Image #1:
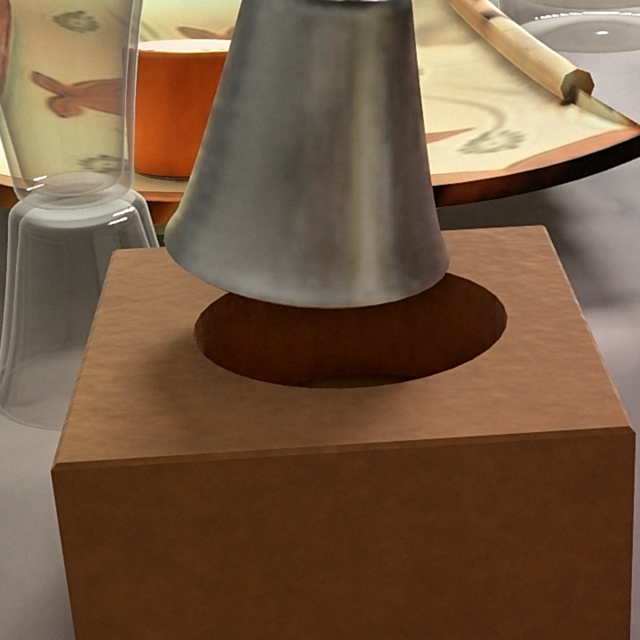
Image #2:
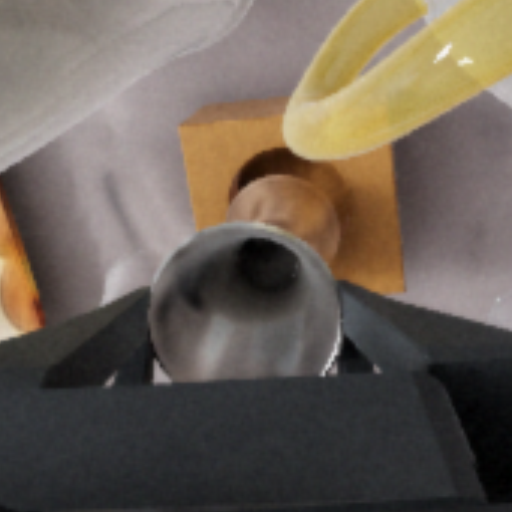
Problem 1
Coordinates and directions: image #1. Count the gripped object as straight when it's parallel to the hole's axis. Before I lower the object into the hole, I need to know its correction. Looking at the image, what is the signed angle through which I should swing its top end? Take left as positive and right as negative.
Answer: 8°
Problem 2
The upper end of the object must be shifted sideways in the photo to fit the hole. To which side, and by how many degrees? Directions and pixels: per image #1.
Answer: Left, 8°
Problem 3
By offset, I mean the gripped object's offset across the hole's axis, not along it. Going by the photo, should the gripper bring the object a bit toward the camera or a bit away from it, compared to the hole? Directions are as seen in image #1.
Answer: A bit toward the camera, 1.9 mm.
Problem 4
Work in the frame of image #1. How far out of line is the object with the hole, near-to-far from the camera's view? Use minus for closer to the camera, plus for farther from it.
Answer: +1.9 mm
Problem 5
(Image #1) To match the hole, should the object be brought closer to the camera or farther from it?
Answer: Closer
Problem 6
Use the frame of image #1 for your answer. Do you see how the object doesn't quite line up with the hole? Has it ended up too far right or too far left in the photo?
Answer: It's ended up too far left.
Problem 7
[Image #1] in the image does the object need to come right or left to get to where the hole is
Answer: right
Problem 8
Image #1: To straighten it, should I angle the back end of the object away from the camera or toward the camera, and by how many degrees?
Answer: Away from the camera, 3 degrees
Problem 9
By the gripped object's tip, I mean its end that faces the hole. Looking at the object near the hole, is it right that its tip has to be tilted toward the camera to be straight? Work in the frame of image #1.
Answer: Yes
